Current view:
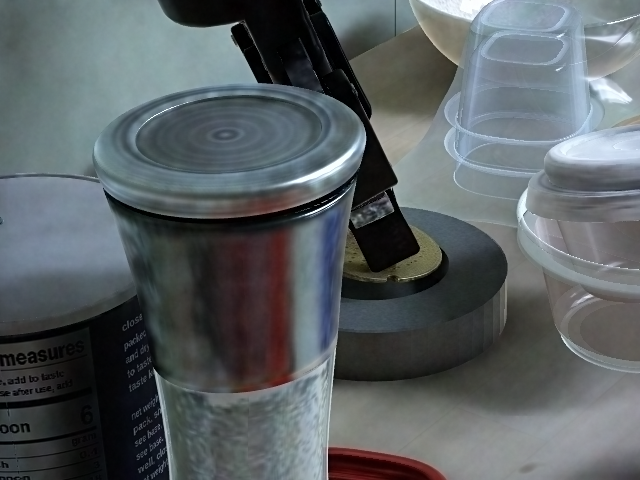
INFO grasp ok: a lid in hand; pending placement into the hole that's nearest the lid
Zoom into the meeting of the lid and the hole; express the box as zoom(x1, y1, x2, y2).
zoom(170, 120, 490, 440)
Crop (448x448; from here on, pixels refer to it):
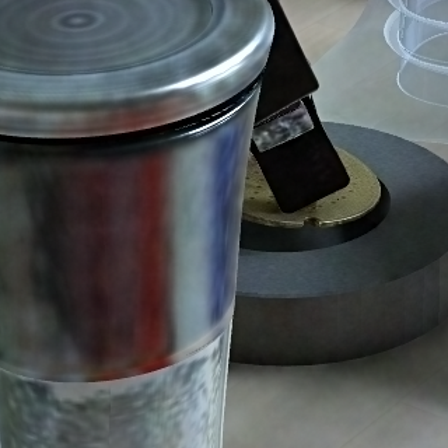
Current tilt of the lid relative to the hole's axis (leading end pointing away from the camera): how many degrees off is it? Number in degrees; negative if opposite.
-1
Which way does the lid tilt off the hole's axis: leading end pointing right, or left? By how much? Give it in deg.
Left, 10 deg
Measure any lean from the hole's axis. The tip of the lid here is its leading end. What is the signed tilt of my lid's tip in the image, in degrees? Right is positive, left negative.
-10°
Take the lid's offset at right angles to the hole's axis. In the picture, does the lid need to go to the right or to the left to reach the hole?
It needs to go to the right.
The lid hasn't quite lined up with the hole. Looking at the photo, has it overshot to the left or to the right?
It has overshot to the left.
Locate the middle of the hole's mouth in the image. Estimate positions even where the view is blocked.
(287, 201)
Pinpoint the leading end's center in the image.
(280, 182)
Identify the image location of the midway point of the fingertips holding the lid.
(301, 165)
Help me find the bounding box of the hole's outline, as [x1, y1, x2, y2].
[186, 154, 390, 252]
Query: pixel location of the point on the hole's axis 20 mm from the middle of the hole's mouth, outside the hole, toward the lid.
(286, 140)
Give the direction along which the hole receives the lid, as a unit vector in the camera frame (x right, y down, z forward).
[0.03, 0.88, 0.47]
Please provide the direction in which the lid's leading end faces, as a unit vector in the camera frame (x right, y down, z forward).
[-0.14, 0.89, 0.44]
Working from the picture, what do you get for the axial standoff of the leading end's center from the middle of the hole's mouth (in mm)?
5.6 mm
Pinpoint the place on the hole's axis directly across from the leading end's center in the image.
(287, 184)
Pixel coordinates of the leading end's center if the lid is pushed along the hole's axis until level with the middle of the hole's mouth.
(280, 199)
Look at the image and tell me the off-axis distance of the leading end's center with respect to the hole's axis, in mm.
2.6 mm
